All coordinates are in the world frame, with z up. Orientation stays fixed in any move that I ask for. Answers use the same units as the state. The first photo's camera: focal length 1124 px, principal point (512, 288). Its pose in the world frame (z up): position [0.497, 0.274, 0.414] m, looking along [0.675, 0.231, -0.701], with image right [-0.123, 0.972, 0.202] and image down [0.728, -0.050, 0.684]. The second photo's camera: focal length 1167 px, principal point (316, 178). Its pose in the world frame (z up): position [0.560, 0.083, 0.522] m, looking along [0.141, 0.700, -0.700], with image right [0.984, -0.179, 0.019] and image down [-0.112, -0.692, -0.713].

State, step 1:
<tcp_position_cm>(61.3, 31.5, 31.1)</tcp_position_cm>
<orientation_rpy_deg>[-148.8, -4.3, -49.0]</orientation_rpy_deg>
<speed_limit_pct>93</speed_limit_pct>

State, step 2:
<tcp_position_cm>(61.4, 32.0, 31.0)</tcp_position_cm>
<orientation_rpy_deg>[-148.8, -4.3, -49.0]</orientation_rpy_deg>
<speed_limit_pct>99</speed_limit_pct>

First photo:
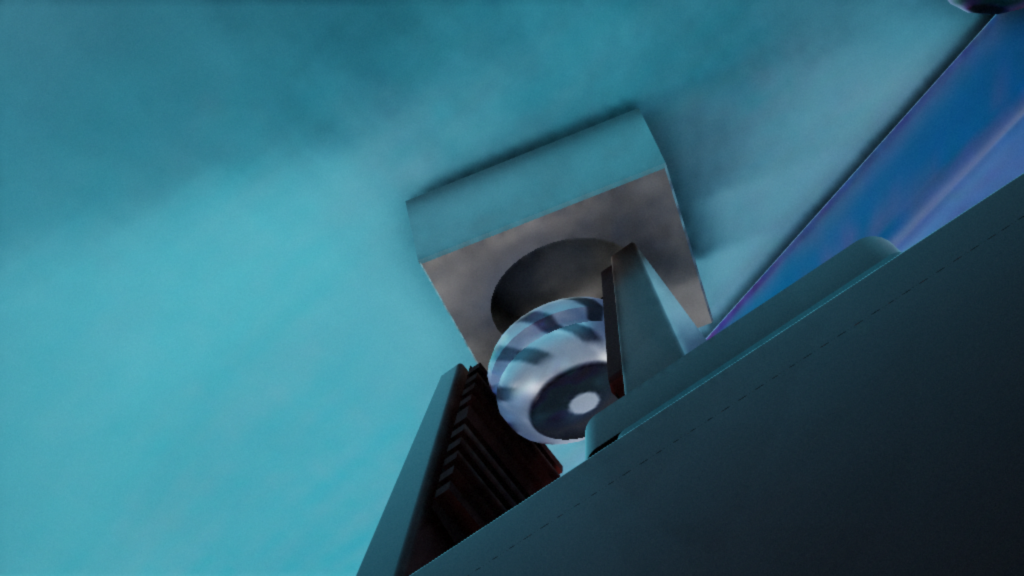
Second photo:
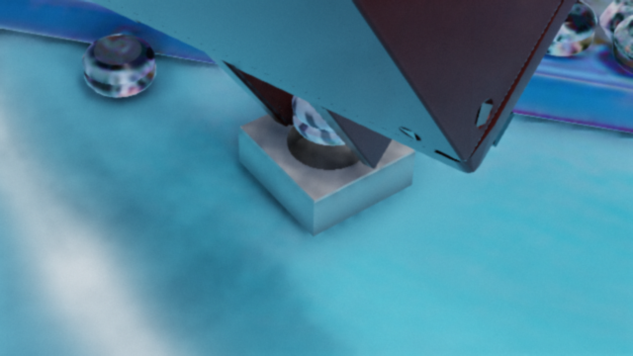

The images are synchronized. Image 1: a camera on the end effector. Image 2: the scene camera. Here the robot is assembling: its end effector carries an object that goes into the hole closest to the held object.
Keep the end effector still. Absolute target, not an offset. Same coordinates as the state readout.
(61.4, 32.0, 31.0)
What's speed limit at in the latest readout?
99%
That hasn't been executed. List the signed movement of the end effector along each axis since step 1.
(0.1, 0.5, -0.1)
